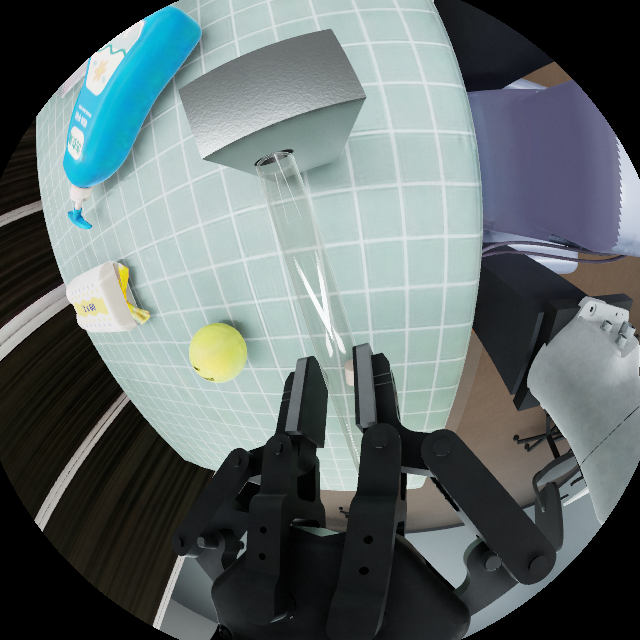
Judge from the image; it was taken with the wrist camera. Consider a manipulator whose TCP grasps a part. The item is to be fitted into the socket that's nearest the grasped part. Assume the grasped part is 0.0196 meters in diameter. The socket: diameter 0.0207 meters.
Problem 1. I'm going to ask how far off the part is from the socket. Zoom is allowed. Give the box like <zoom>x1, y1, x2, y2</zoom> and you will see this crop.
<zoom>200, 80, 400, 280</zoom>
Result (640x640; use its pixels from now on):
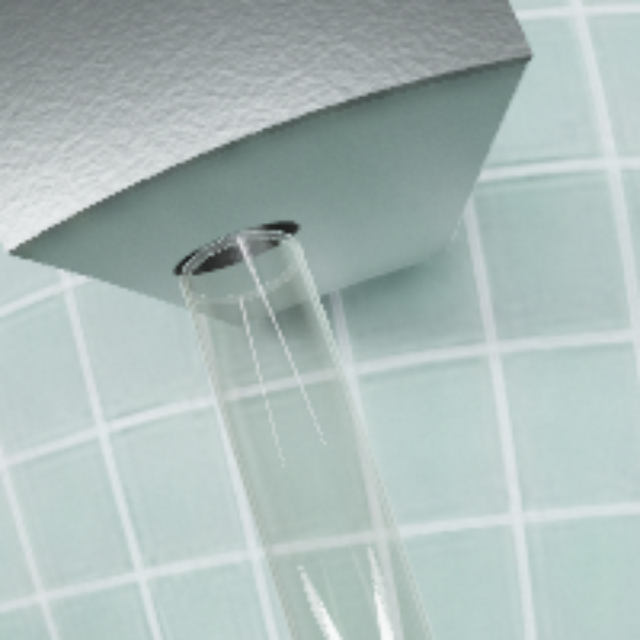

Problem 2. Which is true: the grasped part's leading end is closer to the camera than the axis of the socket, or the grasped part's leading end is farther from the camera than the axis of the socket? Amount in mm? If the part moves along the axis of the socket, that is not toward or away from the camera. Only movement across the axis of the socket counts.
Can't tell exactly from this view: somewhere between 7 mm closer and 3 mm farther. I'd look again from closer, or from another side.

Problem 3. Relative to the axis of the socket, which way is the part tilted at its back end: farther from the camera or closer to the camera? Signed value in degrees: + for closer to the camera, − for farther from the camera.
+19.3

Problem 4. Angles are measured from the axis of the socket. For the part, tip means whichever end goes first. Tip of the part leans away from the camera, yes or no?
Yes

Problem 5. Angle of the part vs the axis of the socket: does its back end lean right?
No

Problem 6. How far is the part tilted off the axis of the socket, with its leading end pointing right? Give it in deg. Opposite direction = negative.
+2.3

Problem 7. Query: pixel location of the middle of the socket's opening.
(236, 249)

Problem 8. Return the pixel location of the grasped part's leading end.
(240, 265)

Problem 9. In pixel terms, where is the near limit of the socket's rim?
(230, 234)

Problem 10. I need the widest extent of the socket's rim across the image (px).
134 px

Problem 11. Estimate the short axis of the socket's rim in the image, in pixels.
29 px

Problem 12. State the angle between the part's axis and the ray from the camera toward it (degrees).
58.3 deg

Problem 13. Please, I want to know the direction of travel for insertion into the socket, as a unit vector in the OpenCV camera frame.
[-0.33, -0.84, -0.44]

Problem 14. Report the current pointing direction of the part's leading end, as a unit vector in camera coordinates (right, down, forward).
[-0.31, -0.94, -0.12]

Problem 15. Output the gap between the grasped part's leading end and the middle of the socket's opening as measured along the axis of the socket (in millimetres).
3 mm

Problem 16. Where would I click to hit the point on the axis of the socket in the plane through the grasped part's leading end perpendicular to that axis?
(243, 267)

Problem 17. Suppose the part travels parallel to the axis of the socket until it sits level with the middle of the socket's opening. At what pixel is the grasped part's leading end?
(233, 247)
